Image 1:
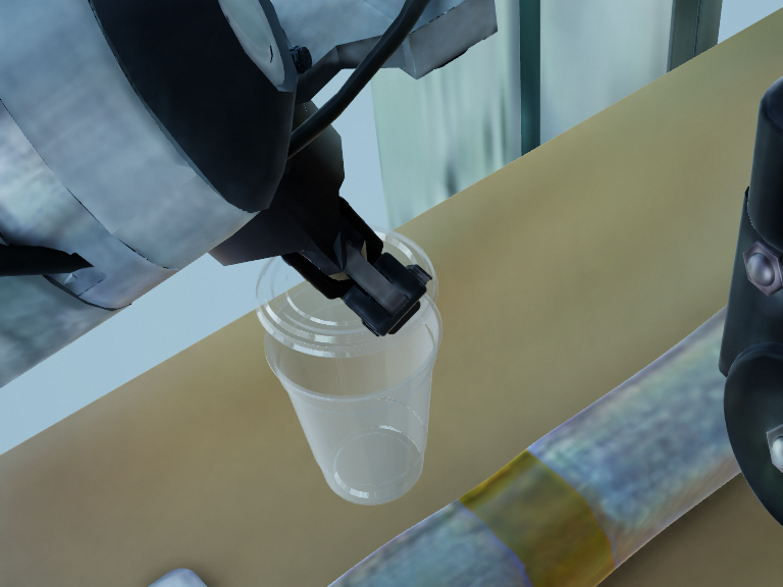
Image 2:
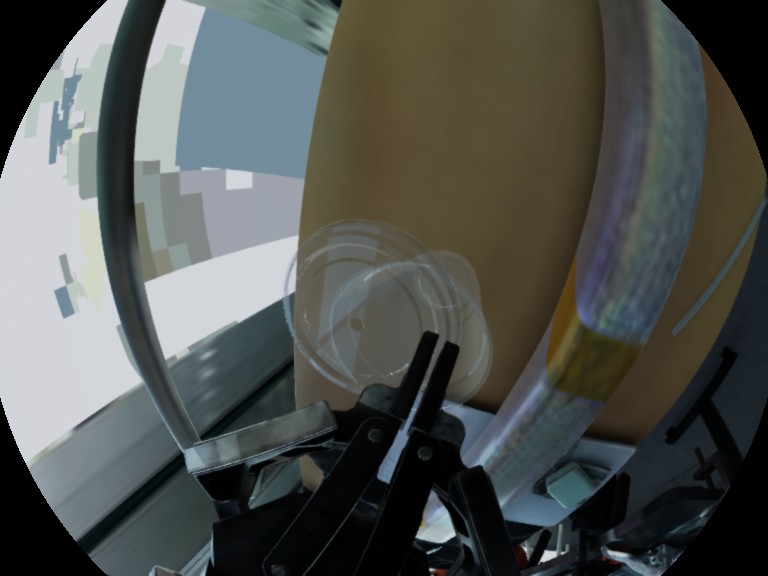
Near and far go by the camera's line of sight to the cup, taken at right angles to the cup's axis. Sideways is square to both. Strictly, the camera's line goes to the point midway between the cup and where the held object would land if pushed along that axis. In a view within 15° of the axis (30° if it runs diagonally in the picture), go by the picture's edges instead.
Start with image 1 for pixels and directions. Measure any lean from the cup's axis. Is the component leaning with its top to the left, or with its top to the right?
Top to the right
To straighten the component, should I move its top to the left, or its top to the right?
Top to the left
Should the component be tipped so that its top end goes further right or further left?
left
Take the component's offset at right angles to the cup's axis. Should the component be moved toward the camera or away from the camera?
toward the camera
